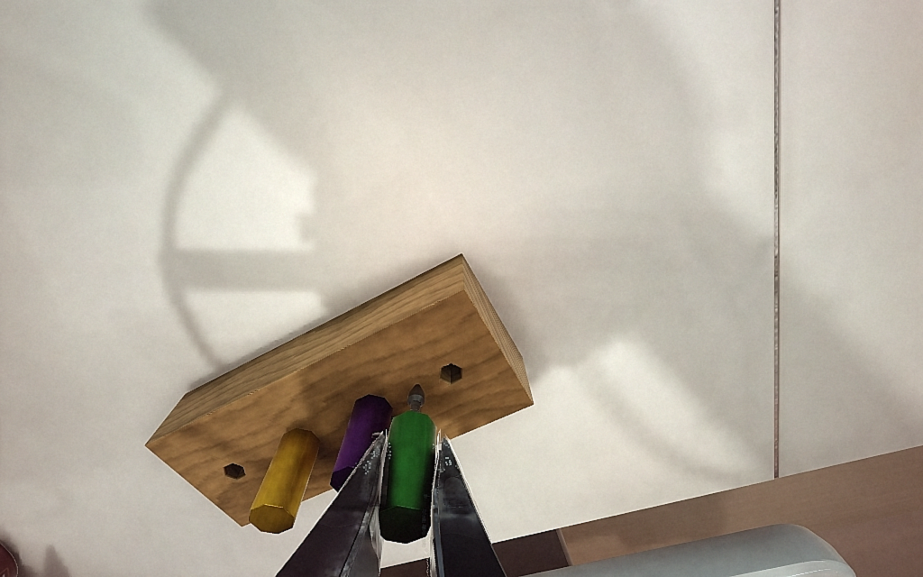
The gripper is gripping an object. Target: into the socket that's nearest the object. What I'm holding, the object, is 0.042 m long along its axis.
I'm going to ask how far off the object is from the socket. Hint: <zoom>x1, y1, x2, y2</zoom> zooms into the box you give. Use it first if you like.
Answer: <zoom>360, 320, 520, 480</zoom>
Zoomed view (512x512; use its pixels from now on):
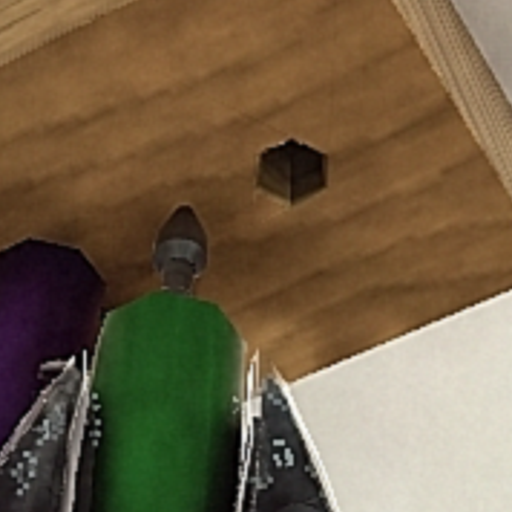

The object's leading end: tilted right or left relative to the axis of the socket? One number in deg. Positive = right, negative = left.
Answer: 1

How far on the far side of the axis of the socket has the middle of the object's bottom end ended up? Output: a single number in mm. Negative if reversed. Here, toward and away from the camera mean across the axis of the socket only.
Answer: 2.7

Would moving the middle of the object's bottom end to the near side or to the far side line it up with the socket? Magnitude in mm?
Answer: near side, 2.7 mm

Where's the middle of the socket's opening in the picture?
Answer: (291, 172)

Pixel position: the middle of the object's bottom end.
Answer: (184, 212)

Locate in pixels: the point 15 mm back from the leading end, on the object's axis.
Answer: (170, 337)

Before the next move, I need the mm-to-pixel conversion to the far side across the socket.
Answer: 9.2

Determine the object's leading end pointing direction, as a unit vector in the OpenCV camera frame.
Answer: [-0.01, -0.45, 0.89]

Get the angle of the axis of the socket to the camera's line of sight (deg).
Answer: 38°

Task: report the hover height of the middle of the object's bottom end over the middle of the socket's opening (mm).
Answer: 2.5 mm

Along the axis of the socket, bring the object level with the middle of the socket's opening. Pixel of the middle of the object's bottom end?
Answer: (186, 193)

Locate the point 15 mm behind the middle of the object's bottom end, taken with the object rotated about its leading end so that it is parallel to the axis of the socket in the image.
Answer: (172, 337)
